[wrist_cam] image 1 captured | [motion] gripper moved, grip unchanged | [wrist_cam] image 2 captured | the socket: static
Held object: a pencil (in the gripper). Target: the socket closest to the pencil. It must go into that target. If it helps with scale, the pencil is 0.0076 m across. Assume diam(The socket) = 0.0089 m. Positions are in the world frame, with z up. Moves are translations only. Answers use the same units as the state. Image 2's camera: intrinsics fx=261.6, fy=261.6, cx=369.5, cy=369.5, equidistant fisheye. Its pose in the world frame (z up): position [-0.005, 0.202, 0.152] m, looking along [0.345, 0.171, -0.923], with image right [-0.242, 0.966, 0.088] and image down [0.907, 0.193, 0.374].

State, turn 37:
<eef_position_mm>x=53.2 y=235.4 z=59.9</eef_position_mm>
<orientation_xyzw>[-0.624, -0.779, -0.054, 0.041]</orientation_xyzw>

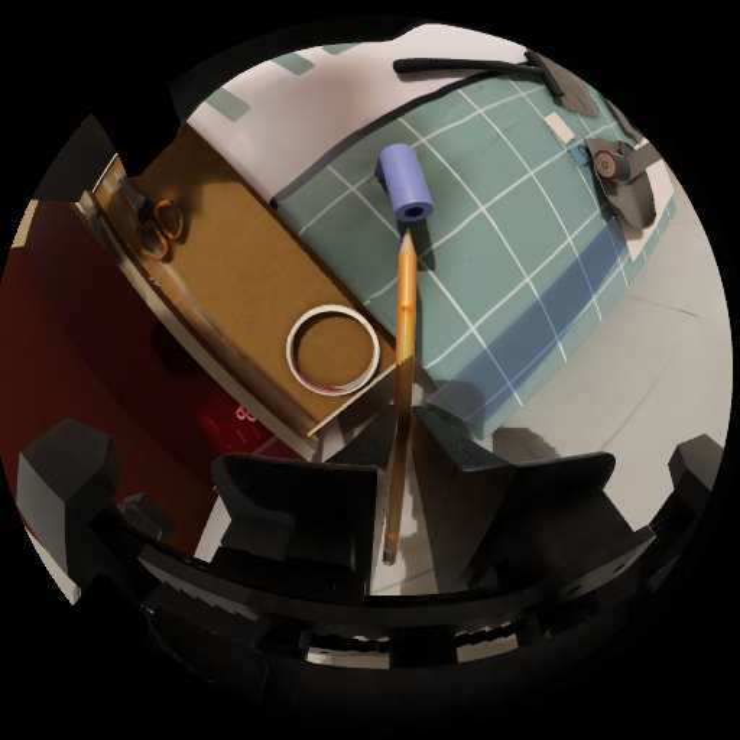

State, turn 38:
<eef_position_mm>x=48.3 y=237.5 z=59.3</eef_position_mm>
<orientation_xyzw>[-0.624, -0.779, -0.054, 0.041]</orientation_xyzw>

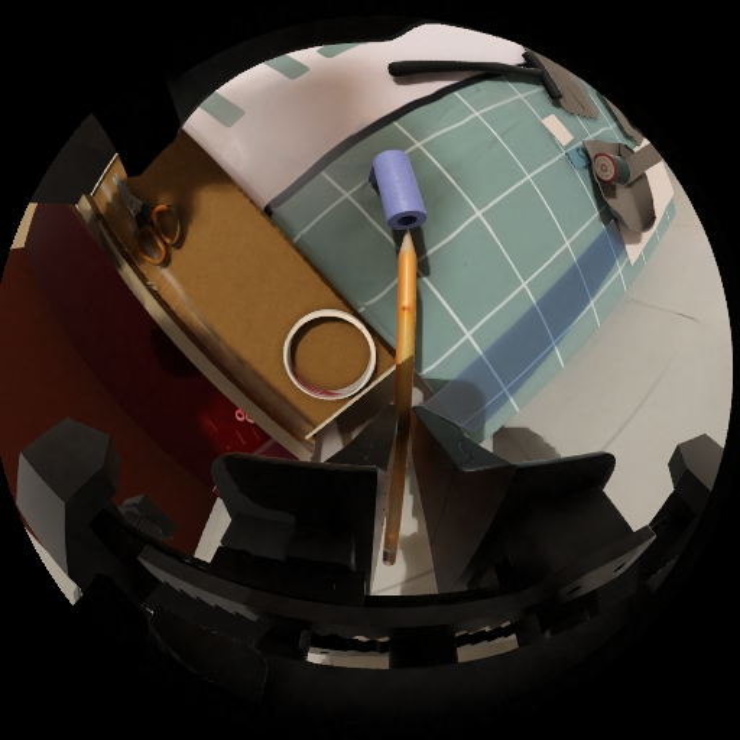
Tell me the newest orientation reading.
[-0.624, -0.779, -0.054, 0.041]
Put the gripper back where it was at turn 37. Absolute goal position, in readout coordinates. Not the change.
x=53.2 y=235.4 z=59.9
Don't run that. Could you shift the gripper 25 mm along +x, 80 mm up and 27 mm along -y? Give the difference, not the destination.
x=25.0 y=-27.0 z=80.0
